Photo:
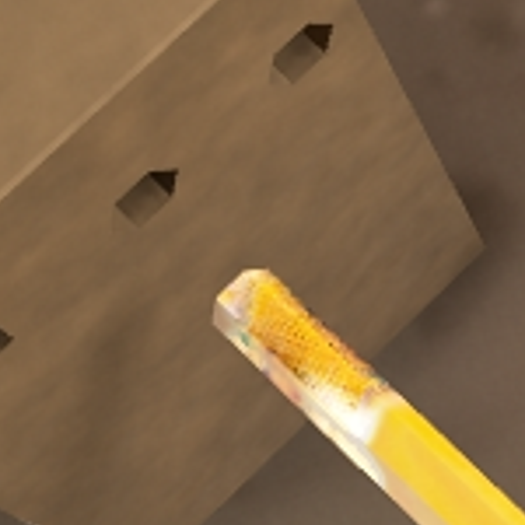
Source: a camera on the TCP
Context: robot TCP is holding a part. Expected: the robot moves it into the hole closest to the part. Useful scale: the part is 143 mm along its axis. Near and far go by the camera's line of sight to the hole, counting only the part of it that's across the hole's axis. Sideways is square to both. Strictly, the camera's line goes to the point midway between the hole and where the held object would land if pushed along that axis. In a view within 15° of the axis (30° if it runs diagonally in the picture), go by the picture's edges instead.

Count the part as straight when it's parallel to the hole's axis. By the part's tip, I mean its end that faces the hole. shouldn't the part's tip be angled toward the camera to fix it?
yes
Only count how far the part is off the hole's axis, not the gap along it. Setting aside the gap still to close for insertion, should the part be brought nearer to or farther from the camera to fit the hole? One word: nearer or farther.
nearer
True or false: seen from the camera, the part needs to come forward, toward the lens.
True
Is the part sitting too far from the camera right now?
Yes
